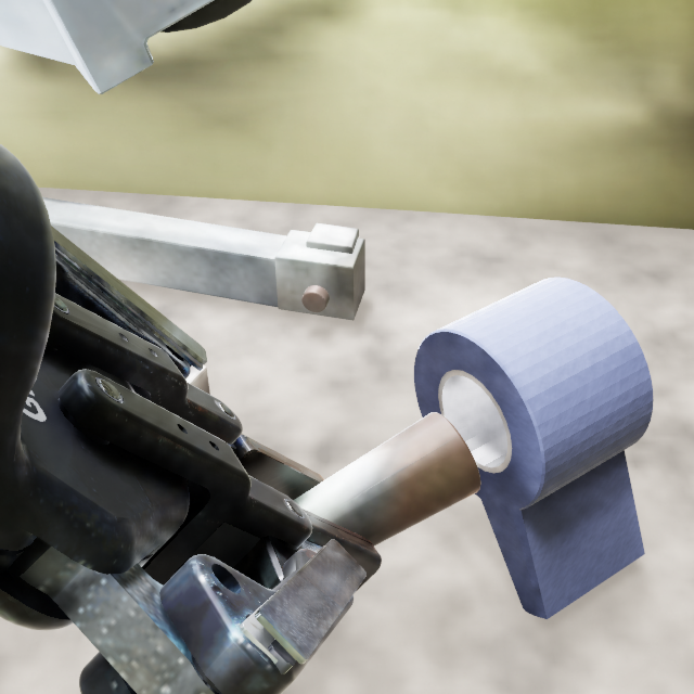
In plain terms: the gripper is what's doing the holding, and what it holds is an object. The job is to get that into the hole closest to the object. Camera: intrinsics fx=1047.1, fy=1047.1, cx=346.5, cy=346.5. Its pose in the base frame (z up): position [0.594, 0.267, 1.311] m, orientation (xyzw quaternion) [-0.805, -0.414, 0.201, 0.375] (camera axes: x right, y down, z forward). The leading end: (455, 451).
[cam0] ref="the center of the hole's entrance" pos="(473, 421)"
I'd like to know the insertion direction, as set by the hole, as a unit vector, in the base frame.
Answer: [0.00, 1.00, 0.00]
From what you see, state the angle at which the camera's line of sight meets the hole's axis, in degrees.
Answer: 60°
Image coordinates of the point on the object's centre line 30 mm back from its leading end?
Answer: (354, 510)
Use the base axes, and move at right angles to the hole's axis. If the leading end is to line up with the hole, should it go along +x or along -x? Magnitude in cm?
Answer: -x, 0.3 cm
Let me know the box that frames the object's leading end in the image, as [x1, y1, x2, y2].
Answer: [430, 411, 482, 491]
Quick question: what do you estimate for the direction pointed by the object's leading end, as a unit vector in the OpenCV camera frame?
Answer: [0.85, -0.46, 0.25]
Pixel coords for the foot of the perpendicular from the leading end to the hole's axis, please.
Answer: (448, 435)
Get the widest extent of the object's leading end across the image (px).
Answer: 92 px
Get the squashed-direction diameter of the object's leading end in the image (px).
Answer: 27 px
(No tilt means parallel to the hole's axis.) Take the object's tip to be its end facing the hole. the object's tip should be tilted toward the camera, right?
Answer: no
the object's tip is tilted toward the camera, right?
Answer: yes
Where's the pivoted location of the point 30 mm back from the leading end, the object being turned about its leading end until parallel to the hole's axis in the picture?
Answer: (358, 503)
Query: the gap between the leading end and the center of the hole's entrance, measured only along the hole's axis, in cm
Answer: 0.8 cm
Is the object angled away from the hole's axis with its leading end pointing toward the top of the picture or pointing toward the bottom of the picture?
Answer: Up
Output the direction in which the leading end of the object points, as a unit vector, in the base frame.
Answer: [0.09, 0.98, 0.18]
